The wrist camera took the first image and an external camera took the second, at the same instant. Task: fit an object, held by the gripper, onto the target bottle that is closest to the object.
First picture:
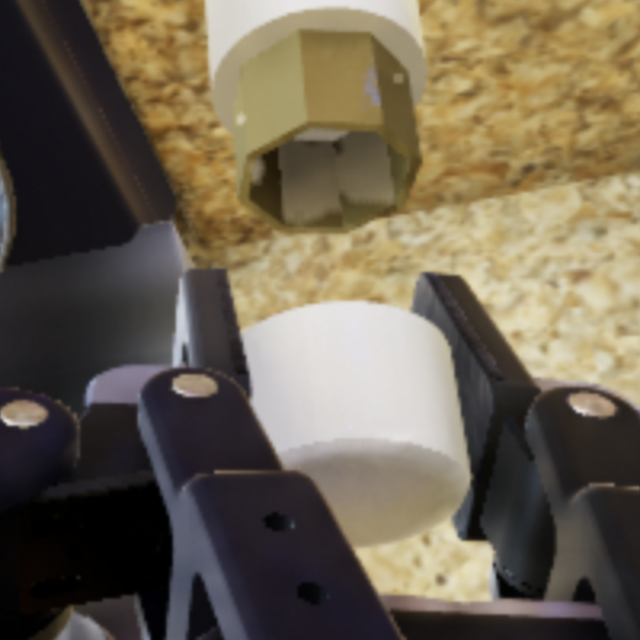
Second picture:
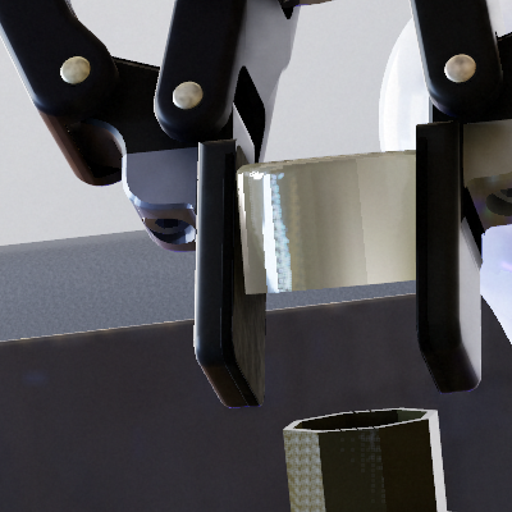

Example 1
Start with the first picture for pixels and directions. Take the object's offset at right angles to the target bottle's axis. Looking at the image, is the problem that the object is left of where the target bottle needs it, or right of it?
It's left of it.
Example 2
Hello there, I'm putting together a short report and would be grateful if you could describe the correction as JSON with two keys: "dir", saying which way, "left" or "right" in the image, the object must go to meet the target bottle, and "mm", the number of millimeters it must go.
{"dir": "right", "mm": 2}
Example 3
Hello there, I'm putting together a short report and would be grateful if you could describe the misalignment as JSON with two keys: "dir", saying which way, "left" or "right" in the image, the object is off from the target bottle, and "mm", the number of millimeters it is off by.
{"dir": "left", "mm": 2}
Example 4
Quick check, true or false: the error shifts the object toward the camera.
False
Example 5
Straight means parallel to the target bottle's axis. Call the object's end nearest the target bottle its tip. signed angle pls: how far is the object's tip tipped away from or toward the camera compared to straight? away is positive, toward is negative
+4°
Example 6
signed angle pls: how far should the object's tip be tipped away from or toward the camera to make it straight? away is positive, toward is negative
-4°
